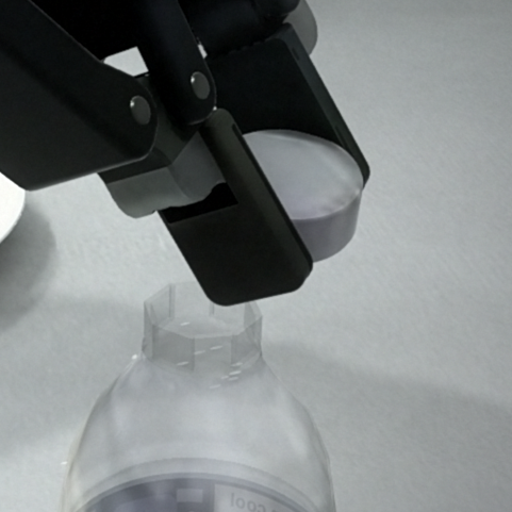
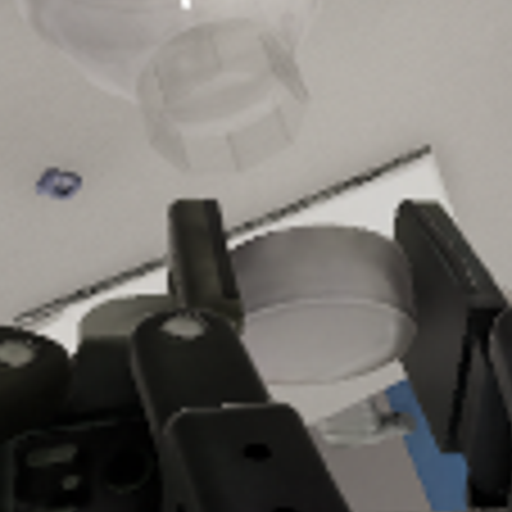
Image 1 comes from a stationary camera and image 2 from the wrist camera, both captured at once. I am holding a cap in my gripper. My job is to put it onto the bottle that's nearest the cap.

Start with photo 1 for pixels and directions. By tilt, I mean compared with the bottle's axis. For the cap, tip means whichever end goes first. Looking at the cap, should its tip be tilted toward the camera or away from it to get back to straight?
toward
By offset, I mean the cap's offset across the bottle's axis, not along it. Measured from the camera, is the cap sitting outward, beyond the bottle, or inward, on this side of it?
Outward
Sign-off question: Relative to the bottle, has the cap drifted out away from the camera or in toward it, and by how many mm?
Out away from the camera, 3.0 mm
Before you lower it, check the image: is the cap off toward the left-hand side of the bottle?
No
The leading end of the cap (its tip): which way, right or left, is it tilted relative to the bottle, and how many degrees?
Left, 2.7°
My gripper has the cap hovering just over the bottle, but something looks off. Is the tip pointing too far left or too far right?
Too far left.
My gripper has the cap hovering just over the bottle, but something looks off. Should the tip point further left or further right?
Further right.
